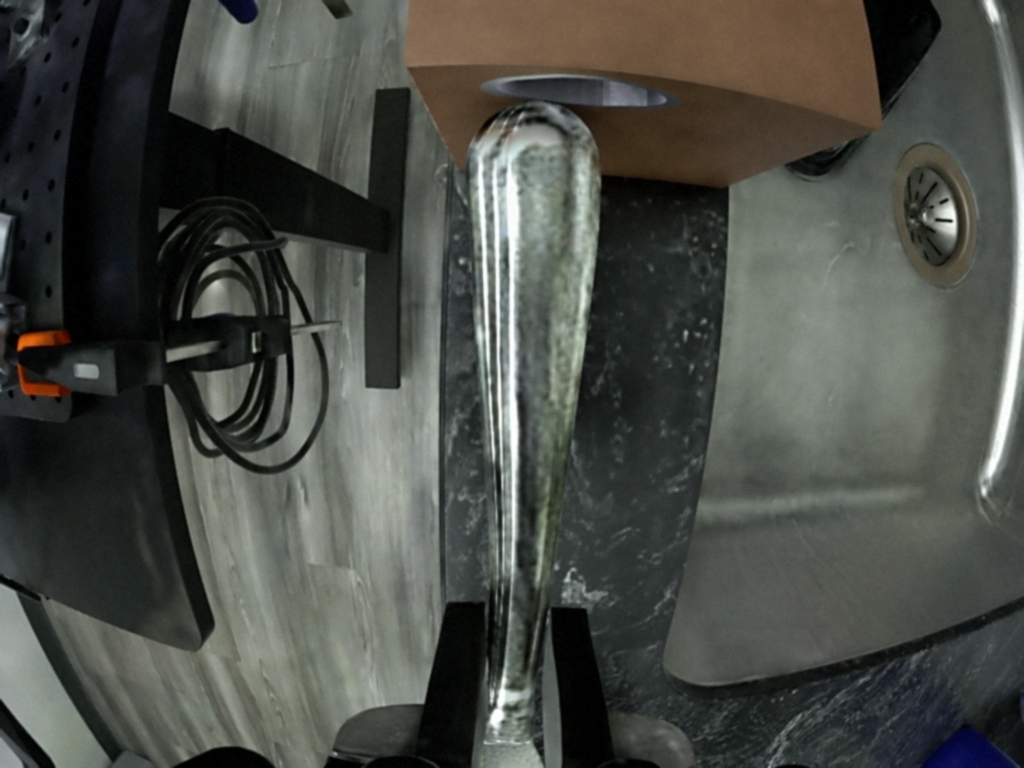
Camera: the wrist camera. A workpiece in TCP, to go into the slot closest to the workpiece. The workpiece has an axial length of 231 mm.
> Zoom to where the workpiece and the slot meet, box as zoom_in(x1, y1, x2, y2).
zoom_in(300, 0, 820, 520)
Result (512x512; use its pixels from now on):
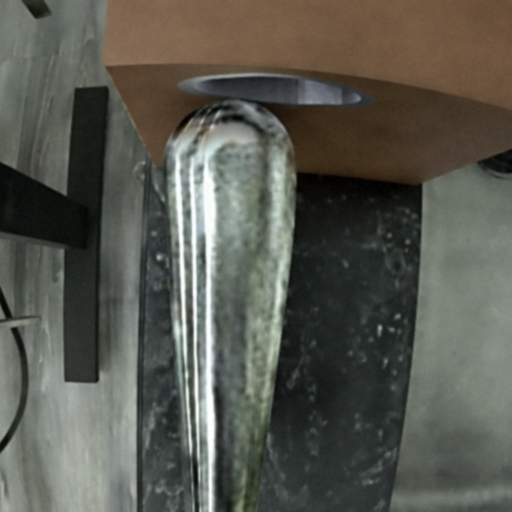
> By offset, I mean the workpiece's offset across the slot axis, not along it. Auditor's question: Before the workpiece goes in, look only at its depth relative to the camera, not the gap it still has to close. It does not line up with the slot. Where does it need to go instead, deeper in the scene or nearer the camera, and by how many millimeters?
Nearer the camera, 4 mm
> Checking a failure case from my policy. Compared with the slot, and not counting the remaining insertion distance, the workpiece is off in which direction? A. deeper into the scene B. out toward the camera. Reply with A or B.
A
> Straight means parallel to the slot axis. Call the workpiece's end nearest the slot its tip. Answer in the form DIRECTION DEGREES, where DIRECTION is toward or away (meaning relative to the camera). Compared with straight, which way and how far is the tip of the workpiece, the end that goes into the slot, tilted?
away 5
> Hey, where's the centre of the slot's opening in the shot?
[279, 90]
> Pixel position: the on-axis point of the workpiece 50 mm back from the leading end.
[223, 391]
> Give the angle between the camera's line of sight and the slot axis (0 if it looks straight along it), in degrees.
68 degrees
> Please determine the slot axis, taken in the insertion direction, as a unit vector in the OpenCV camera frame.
[0.03, -0.98, -0.21]
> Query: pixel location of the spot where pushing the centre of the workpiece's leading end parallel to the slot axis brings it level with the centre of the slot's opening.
[234, 98]
